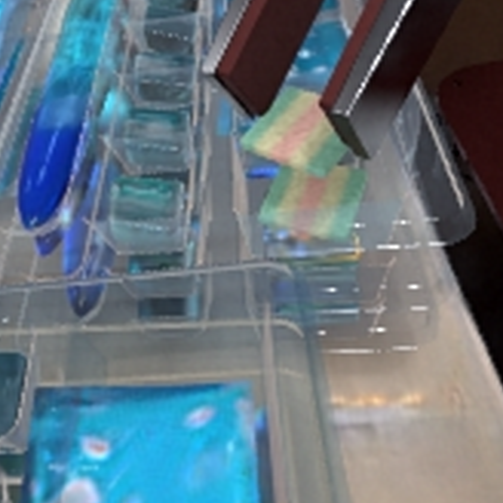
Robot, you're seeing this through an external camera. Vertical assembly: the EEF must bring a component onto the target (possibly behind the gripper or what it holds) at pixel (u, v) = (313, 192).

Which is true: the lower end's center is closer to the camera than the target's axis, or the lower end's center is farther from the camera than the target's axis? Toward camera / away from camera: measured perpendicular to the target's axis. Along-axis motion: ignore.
farther
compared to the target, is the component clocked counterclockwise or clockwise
clockwise
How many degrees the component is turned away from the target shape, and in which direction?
13.9° clockwise
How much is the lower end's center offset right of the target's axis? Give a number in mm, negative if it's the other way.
-1.5
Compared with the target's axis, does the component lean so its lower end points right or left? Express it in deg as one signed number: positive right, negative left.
0.4
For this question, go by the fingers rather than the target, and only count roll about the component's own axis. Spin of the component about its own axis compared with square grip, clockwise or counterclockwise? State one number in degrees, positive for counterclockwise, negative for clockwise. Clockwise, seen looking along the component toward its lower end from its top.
0.2
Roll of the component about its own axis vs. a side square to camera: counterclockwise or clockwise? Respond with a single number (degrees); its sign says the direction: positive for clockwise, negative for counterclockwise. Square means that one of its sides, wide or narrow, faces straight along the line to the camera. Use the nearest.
30.3
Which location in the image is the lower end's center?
(305, 134)
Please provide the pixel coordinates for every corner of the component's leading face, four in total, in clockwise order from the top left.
(289, 94), (372, 119), (324, 181), (239, 149)
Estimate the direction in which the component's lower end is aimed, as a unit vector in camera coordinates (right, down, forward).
[0.20, 0.70, 0.69]
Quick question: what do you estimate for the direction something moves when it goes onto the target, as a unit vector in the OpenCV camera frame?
[0.19, 0.70, 0.69]
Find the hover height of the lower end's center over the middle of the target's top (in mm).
16.0
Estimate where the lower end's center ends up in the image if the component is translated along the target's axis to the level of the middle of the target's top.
(306, 183)
